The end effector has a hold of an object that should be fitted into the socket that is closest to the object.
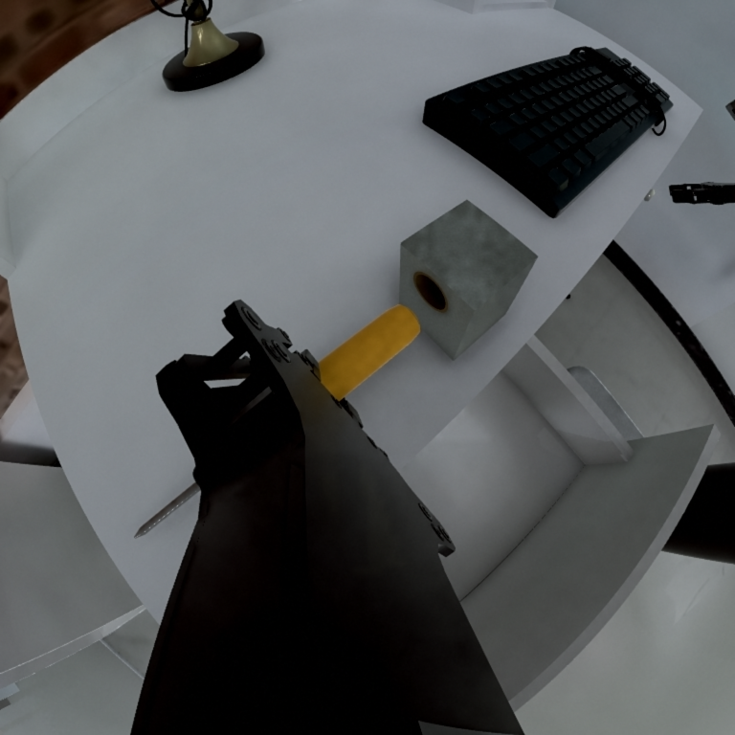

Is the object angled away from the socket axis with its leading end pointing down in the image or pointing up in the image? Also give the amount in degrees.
Down, 0.3°
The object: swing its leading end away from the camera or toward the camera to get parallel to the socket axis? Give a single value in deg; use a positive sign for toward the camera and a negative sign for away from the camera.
-0.8
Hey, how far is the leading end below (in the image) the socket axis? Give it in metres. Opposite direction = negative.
0.0034
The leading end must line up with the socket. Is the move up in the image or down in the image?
Up
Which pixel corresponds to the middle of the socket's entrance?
(430, 292)
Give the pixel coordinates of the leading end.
(411, 316)
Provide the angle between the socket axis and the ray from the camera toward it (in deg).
64.9°
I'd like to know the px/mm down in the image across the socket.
2.2
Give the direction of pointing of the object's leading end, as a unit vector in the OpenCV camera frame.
[0.77, -0.61, 0.16]
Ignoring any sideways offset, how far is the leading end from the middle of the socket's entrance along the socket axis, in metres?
0.0146 m
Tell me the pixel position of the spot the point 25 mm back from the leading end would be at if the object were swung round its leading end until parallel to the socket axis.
(369, 349)
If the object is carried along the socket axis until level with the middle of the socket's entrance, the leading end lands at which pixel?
(434, 298)
